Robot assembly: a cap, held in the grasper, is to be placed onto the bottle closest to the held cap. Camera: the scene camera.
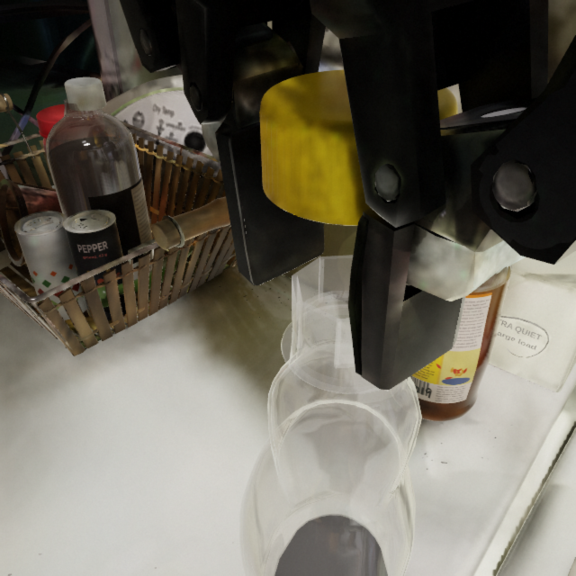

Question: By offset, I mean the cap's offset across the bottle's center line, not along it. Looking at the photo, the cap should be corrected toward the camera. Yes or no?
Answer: No
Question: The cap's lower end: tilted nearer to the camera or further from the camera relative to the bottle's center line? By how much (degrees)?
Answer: further, 2°
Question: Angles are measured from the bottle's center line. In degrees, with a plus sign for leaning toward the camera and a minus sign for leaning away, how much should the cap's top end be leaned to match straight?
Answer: -2°
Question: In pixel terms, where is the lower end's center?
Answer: (353, 182)
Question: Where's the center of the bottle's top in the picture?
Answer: (351, 285)
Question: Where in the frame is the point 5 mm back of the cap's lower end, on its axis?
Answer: (354, 157)
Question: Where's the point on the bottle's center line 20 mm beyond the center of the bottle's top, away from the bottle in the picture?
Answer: (357, 207)
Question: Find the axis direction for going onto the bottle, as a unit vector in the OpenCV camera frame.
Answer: [0.00, 0.83, 0.56]
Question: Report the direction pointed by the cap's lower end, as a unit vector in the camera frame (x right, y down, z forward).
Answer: [0.03, 0.81, 0.58]
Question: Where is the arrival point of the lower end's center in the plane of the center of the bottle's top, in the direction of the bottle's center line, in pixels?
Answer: (345, 307)
